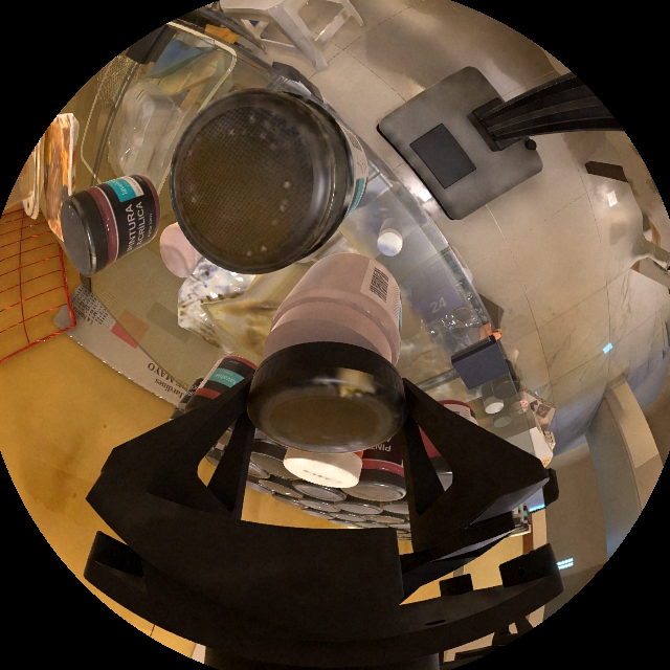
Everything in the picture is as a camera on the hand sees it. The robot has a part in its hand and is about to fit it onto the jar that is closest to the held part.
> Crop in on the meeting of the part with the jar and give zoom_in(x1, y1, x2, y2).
zoom_in(220, 290, 450, 520)
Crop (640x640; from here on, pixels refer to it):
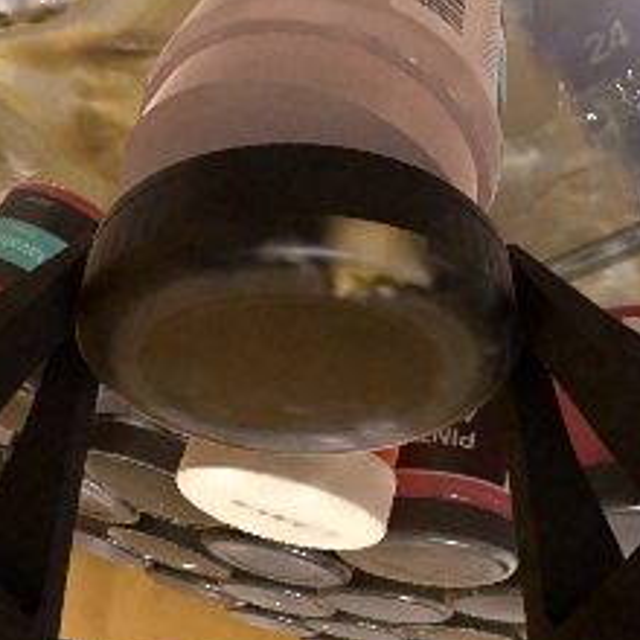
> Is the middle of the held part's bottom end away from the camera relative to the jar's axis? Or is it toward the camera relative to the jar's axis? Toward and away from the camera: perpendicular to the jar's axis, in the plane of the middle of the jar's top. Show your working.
Leading end at (298, 299), jar at (286, 232)
Gap along the axis ≈ 8.9 mm
Pushed straight on, it lands at (312, 259)
Its miss has a component of 17.0 px away from the camera
Scale that way ≈ 3.73 px/mm
Offset = 17.0 / 3.73 = 4.6 mm
So: Away
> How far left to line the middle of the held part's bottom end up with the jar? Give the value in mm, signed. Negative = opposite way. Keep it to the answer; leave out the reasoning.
5.6
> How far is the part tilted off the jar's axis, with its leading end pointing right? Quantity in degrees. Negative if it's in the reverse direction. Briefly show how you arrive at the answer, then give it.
Leading end at (298, 299)
10 mm back along its center line: (296, 352)
If it were straight, that would be at (282, 349)
The difference has a component of 14.4 px right
At about 6.52 px/mm, that's 14.4 / 6.52 = 2.2 mm
Its tail end leans asin(2.2 / 10) = 13° that way, so its leading end points left
So: -13
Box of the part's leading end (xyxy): [91, 143, 509, 394]
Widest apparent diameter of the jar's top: 364 px
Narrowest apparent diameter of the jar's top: 240 px
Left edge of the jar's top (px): (117, 171)
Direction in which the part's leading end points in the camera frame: [0.01, -0.65, 0.76]
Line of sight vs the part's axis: 55 deg
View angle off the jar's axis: 50 deg
